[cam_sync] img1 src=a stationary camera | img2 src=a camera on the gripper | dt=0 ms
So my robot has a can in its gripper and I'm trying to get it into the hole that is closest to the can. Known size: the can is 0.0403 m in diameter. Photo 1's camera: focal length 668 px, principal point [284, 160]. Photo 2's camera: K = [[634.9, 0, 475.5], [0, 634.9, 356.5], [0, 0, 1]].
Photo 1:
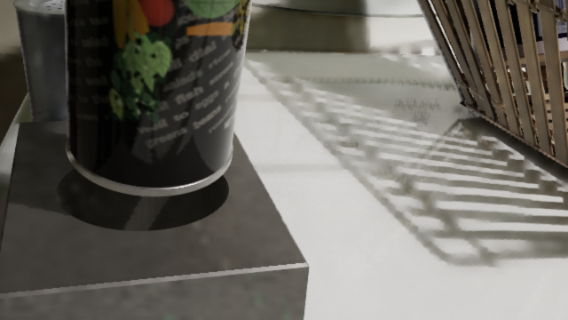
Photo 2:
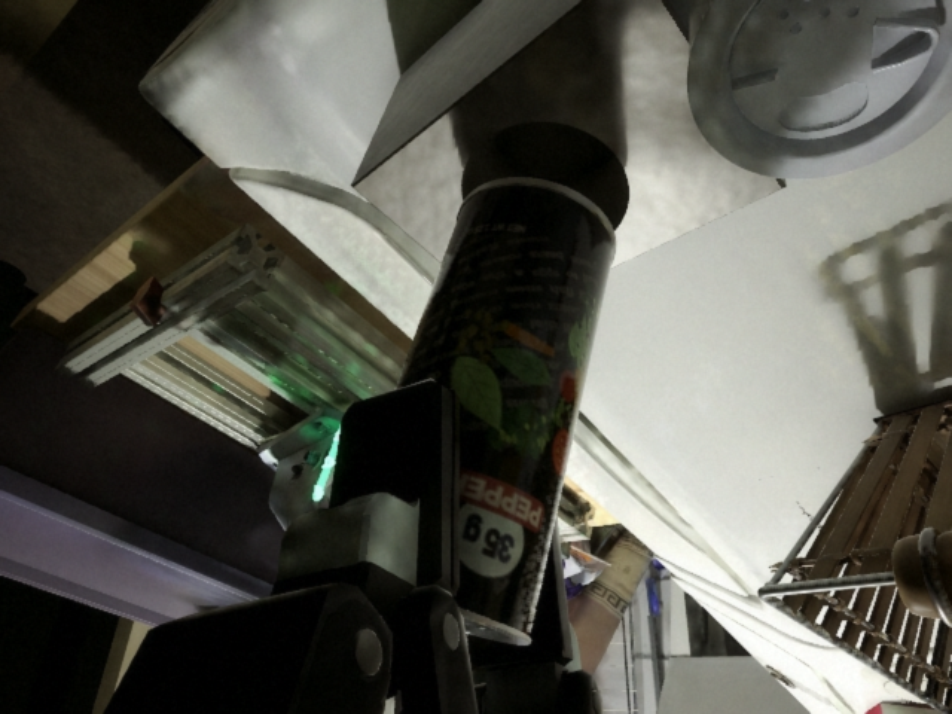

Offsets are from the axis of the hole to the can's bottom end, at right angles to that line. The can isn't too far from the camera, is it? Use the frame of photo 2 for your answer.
Yes, it is.
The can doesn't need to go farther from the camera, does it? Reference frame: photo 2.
No, it doesn't.
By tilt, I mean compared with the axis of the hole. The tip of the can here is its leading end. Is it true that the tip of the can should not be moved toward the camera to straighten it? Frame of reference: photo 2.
Yes
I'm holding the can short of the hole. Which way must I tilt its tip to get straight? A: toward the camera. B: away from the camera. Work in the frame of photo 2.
B
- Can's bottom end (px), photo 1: [151, 147]
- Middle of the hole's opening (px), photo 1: [144, 187]
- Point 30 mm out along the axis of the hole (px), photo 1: [142, 75]
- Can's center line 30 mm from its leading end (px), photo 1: [157, 36]
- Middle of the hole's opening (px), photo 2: [543, 196]
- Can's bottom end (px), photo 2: [535, 235]
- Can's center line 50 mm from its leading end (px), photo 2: [483, 413]
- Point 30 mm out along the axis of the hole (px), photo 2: [529, 280]
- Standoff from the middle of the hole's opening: 12 mm
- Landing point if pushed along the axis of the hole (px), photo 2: [541, 204]
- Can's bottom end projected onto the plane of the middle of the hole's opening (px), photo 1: [151, 190]
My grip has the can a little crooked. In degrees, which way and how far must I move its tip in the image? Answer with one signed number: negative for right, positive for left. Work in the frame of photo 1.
-3°
